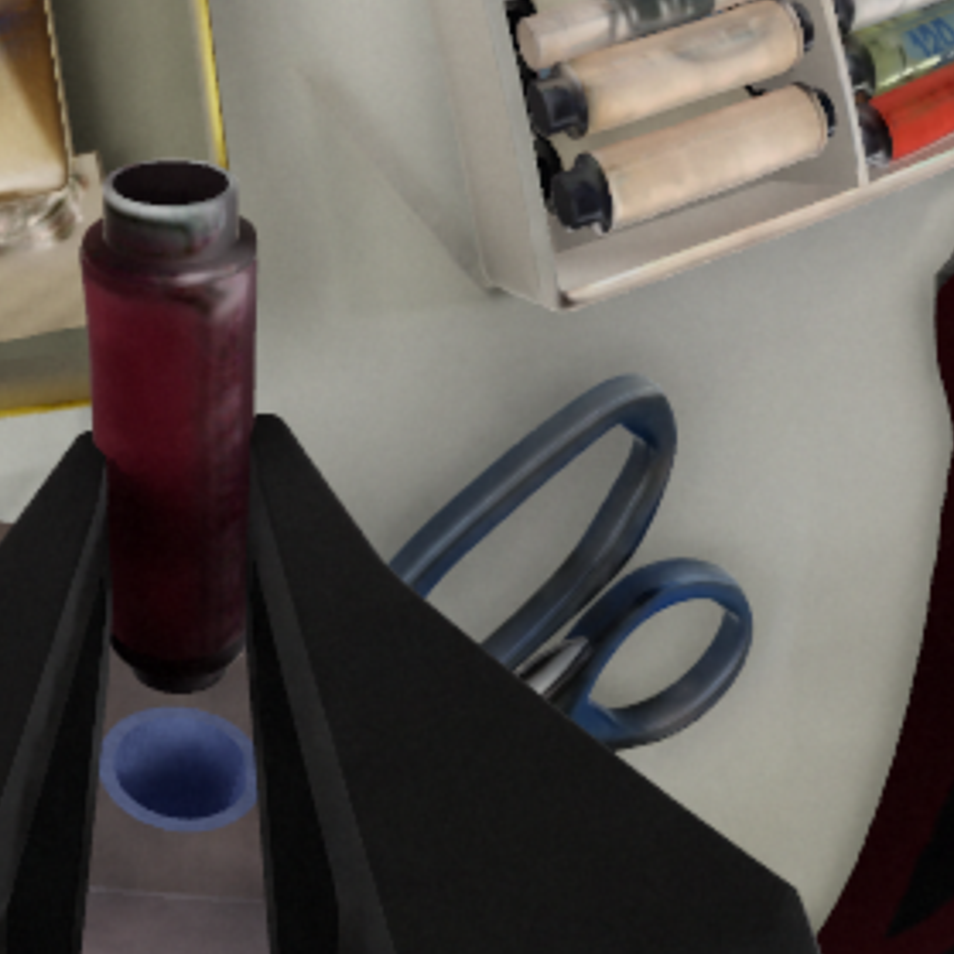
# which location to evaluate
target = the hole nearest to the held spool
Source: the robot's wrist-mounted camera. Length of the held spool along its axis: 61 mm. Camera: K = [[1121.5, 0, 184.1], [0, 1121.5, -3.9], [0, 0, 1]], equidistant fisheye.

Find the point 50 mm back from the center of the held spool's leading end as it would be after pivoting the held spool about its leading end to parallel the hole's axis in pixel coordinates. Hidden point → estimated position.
(258, 294)
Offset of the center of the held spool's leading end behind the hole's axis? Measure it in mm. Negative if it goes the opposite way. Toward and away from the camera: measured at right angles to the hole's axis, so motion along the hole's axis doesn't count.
-2.4
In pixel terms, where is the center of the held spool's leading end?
(180, 659)
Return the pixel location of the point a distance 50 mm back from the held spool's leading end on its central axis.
(171, 287)
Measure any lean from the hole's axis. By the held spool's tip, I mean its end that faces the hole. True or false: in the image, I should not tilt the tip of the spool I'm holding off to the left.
False
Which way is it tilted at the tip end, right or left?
right
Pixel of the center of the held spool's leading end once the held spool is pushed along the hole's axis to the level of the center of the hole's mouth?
(153, 775)
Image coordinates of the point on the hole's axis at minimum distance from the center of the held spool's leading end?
(211, 650)
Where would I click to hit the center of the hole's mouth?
(181, 766)
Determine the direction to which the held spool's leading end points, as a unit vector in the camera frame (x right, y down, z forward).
[0.01, 0.97, 0.23]
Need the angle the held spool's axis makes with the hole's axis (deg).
9°
